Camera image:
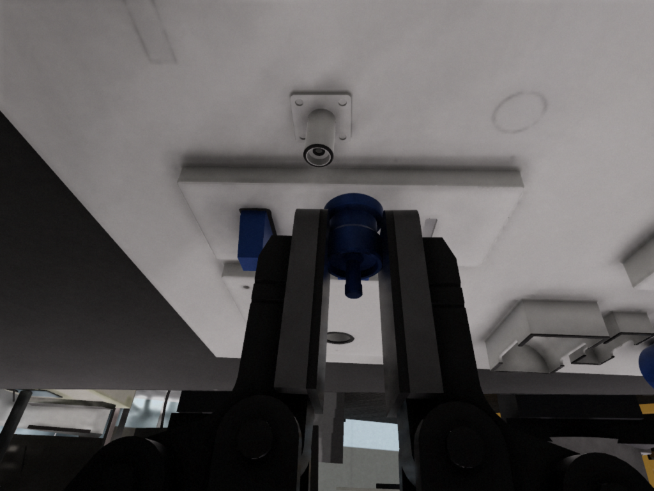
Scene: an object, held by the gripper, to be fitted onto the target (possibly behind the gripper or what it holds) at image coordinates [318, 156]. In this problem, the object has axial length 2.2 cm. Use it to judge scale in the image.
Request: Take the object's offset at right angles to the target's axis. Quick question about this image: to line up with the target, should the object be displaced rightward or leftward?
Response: It should be displaced leftward.
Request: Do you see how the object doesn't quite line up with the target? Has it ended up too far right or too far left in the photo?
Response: It's ended up too far right.
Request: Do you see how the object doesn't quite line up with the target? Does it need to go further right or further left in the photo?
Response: It needs to go further left.
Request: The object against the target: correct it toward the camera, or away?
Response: away
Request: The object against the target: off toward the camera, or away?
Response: toward the camera
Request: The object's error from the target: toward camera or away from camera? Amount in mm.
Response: Toward camera, 3.4 mm.
